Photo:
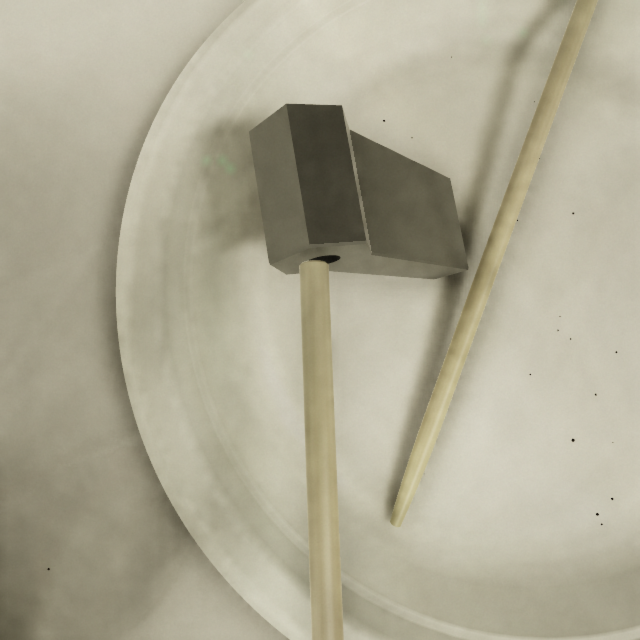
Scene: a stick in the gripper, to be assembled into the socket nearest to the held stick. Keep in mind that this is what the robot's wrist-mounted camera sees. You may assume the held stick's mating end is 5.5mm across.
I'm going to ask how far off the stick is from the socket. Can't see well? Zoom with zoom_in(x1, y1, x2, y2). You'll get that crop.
zoom_in(220, 210, 400, 390)
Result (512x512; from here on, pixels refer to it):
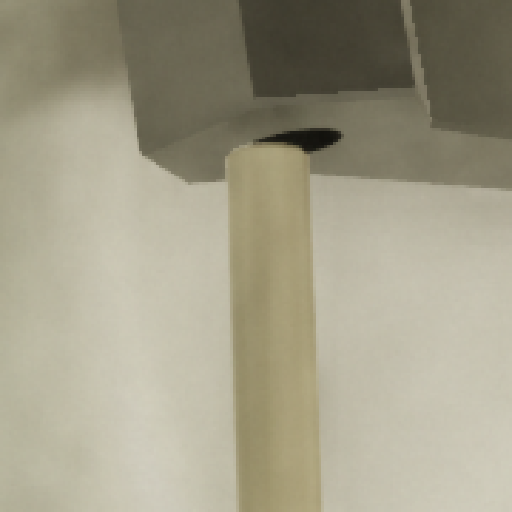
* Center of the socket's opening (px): [293, 143]
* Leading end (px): [266, 150]
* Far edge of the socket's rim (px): [294, 155]
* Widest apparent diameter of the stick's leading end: 84 px
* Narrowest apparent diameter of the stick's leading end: 20 px
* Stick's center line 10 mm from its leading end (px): [272, 301]
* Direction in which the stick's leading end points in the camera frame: [-0.04, -0.99, 0.11]
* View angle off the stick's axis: 76°
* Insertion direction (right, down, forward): [-0.16, -0.98, 0.11]
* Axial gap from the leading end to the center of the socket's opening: 2 mm
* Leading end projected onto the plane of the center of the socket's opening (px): [261, 116]
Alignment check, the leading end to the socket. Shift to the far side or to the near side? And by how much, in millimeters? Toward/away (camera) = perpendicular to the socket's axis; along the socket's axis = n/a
9 mm to the far side
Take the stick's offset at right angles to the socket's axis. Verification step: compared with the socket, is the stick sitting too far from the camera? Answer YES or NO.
NO
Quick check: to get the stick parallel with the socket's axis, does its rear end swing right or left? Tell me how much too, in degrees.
7° right
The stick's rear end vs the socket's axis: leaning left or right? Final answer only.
Left
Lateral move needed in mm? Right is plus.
2 mm
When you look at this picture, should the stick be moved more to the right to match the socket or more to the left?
right
